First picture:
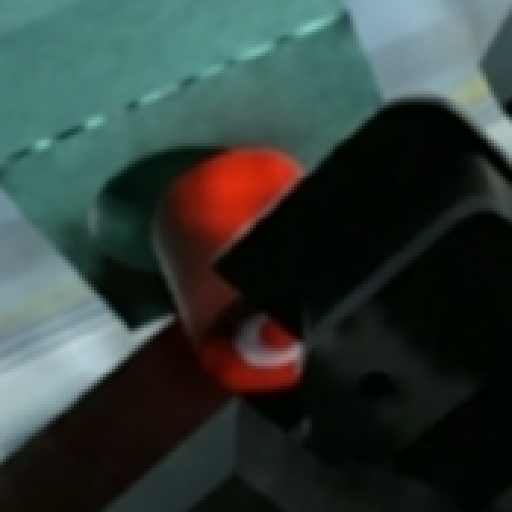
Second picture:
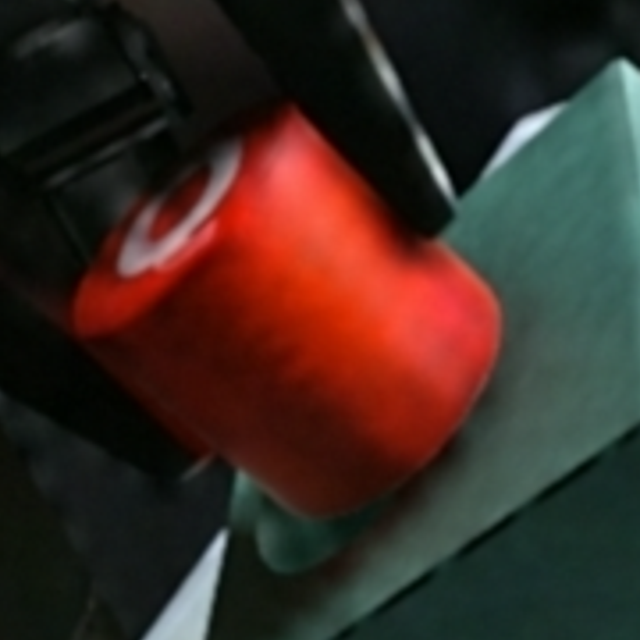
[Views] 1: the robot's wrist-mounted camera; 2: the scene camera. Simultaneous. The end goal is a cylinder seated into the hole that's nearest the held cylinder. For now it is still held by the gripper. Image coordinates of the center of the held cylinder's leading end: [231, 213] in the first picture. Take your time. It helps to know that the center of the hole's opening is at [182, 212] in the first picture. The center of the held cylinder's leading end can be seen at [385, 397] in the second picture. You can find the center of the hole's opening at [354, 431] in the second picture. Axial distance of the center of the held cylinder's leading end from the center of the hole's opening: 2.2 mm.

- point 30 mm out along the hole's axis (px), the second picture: [121, 272]

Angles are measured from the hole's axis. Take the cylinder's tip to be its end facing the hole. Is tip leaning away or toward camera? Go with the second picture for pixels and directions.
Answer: away
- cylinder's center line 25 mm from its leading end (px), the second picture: [208, 236]

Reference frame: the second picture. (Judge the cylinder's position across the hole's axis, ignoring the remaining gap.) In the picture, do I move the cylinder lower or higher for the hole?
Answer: Move it lower in the picture.

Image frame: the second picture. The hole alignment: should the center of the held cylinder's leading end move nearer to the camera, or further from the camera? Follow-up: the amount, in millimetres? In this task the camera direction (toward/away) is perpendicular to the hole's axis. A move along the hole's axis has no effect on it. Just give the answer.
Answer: further, 7.0 mm

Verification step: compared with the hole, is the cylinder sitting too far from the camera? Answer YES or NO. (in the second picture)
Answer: NO

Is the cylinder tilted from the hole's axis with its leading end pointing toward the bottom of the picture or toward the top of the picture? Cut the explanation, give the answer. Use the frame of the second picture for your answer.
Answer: down

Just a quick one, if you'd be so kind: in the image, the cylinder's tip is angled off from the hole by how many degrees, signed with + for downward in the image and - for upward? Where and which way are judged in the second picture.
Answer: +6°
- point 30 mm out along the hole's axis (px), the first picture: [214, 348]
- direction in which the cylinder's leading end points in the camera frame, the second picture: [0.70, 0.65, 0.31]
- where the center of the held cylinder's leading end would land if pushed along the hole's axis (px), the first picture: [229, 204]
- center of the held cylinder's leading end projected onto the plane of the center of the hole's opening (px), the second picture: [402, 409]
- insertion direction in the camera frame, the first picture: [-0.22, -0.78, 0.58]

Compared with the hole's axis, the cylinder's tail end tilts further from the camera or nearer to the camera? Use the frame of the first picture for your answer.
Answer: nearer

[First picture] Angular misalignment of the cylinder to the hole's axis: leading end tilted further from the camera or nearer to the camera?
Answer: further
